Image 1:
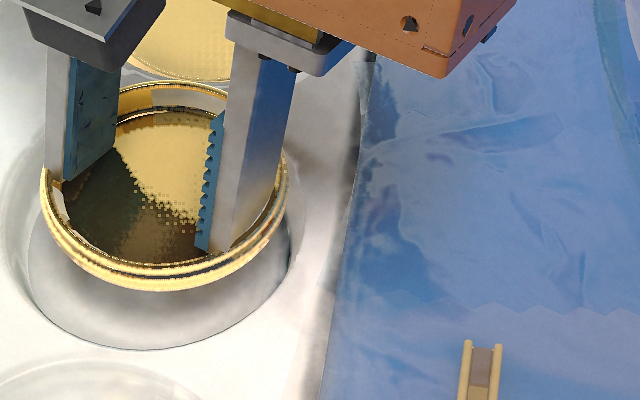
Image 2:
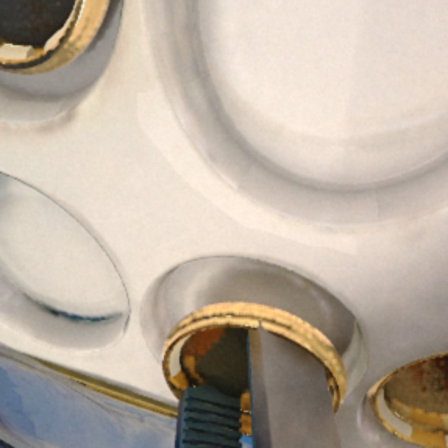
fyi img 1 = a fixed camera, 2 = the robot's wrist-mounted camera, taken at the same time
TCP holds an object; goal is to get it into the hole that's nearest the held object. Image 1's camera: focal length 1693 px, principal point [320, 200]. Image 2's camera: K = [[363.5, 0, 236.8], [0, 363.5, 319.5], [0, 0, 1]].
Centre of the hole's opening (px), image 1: [151, 213]
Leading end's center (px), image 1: [166, 194]
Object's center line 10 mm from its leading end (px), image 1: [163, 172]
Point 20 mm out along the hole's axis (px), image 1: [146, 169]
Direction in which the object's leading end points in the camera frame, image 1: [0.00, 0.60, 0.80]
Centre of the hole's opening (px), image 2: [246, 350]
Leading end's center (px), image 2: [253, 367]
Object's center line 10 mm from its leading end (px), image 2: [247, 388]
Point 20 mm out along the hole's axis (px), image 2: [233, 393]
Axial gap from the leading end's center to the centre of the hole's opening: 4 mm
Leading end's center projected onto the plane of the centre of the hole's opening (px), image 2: [255, 359]
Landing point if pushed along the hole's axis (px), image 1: [167, 202]
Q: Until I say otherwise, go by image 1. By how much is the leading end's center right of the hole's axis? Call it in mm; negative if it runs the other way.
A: 5
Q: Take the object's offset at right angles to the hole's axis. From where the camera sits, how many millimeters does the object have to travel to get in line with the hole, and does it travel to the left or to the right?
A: 5 mm, to the left
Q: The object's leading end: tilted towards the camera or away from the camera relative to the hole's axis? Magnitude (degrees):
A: Towards, 1°
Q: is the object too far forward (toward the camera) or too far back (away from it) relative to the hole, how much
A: too far back, 3 mm
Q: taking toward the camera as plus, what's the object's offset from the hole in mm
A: -3 mm
